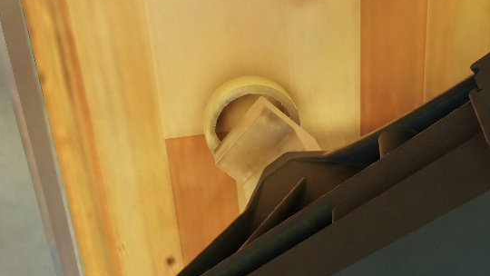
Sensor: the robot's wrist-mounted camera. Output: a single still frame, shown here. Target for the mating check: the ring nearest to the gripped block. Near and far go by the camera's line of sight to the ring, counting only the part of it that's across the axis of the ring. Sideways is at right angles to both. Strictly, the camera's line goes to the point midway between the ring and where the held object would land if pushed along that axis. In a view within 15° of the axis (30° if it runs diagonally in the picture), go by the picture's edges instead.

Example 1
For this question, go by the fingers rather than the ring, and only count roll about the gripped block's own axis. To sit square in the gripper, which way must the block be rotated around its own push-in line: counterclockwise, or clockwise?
It must be rotated clockwise, by 3 degrees.

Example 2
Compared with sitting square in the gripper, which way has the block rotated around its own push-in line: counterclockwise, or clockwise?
It has rotated counterclockwise, by 3 degrees.

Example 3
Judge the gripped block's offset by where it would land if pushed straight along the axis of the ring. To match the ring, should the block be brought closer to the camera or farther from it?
Closer

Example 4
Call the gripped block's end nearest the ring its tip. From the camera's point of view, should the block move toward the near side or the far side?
Toward the near side.

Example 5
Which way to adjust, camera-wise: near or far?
Near.

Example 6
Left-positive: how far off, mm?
-2 mm

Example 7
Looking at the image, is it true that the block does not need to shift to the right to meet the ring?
Yes

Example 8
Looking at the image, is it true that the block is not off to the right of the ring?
No
